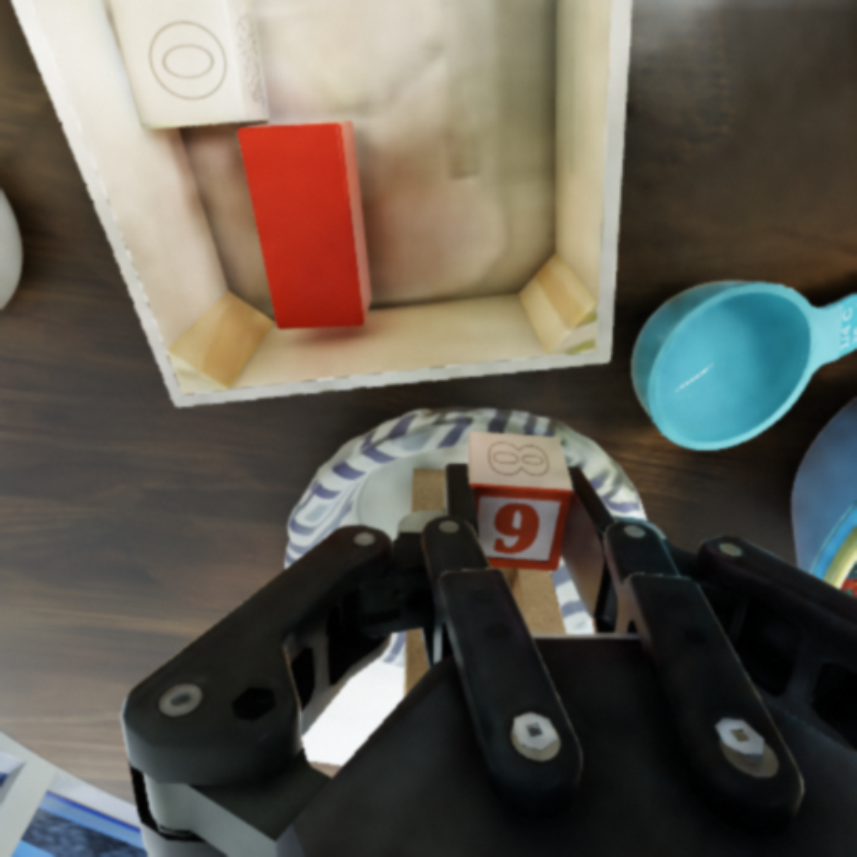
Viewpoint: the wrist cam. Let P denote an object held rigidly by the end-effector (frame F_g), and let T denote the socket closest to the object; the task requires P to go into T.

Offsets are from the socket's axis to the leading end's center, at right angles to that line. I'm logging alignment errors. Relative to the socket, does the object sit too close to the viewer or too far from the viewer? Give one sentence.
It sits too far from the viewer.
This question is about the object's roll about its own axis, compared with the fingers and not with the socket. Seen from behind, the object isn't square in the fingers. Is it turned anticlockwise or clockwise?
clockwise
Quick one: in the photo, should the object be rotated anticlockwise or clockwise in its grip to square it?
It should be rotated anticlockwise in its grip.
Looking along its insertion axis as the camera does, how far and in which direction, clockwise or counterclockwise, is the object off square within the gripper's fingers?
It's 3° clockwise off square in the fingers.
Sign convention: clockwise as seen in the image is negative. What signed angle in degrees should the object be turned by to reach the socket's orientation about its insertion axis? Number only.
3
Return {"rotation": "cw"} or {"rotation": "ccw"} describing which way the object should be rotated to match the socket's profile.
{"rotation": "ccw"}
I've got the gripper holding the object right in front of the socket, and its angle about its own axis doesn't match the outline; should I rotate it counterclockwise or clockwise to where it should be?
Rotate it 3° counterclockwise.
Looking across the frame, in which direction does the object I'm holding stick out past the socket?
To the right.
